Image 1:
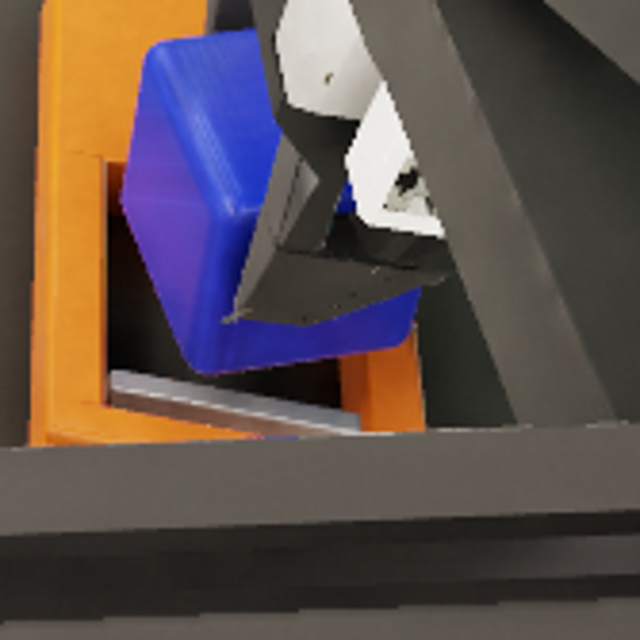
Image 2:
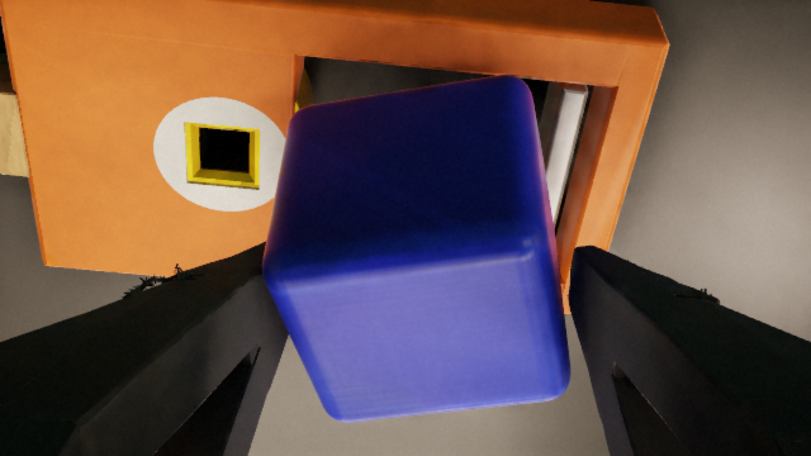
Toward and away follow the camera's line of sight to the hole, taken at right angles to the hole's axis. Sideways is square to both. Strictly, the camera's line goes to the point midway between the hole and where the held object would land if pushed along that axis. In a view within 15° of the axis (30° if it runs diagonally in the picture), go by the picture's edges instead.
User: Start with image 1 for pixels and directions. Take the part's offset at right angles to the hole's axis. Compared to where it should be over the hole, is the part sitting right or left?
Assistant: right
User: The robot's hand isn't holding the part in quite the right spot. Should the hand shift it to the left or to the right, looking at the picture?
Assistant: It should shift it to the left.
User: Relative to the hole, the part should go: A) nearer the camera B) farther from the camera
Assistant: A
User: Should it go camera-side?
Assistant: Yes.
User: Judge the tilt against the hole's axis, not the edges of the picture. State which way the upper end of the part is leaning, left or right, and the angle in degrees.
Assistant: Left, 5.3 degrees
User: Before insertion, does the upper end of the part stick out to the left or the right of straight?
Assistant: left
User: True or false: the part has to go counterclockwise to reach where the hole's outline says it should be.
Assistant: False.
